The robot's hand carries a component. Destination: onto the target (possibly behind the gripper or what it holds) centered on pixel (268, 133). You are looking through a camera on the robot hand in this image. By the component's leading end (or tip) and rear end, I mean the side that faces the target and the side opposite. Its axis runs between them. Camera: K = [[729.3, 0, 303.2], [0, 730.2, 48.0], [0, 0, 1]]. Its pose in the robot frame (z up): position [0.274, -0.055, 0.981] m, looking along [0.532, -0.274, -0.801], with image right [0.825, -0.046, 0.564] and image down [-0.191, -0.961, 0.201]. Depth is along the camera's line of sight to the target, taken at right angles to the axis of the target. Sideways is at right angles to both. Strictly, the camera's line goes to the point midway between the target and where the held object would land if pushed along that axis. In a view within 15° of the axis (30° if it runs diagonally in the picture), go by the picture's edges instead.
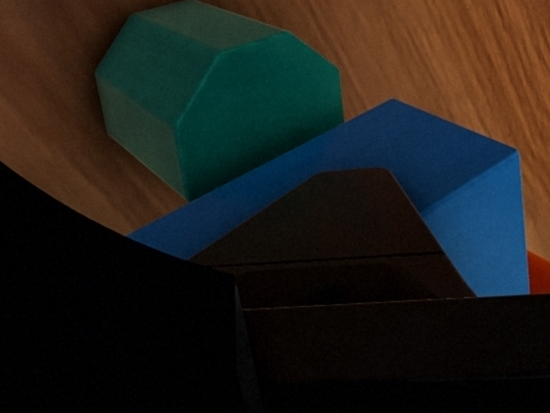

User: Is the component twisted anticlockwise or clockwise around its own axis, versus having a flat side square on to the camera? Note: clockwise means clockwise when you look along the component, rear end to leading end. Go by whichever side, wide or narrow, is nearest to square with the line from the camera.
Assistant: clockwise

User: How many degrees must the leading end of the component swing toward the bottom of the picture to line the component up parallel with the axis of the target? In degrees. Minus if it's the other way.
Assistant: 1

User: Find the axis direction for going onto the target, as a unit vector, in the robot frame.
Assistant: [0.00, 0.00, -1.00]

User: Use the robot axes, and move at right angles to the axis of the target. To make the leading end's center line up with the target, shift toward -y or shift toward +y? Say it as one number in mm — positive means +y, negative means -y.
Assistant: 13.1

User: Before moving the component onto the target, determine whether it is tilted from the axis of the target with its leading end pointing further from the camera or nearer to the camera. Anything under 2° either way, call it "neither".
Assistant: neither

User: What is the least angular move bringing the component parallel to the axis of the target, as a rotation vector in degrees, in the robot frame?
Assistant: [-1, 0, 0]

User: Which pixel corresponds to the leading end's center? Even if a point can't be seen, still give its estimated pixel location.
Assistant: (272, 236)

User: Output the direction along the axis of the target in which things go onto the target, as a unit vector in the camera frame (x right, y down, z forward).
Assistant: [-0.56, -0.20, 0.80]

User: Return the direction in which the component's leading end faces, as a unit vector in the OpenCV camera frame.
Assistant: [-0.57, -0.22, 0.79]

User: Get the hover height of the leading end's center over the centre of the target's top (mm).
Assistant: 11.5 mm

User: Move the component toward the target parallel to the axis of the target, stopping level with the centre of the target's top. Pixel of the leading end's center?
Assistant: (239, 210)
